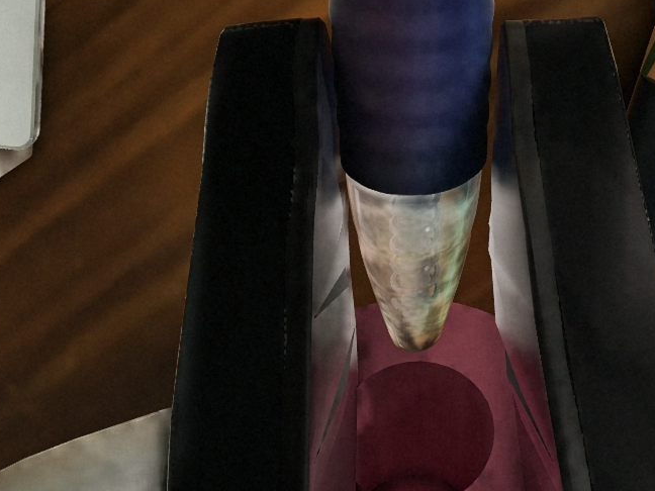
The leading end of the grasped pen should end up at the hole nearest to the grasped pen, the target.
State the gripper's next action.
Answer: Swing the grasped pen's rear end 5.1° towards the camera, pivoting on its leading end. Move the grasped pen 6.9 mm towards the camera. Then push it straight in.
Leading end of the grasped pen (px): x=416, y=338
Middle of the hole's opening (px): x=416, y=429
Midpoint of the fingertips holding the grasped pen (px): x=414, y=110
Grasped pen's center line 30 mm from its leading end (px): x=411, y=14
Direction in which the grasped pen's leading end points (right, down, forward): [0.00, 0.85, 0.53]
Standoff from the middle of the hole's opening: 2.6 mm
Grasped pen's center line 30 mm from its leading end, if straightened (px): x=423, y=34
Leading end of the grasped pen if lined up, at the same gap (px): x=417, y=409
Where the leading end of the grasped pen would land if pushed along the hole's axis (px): x=415, y=357
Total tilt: 5.3°
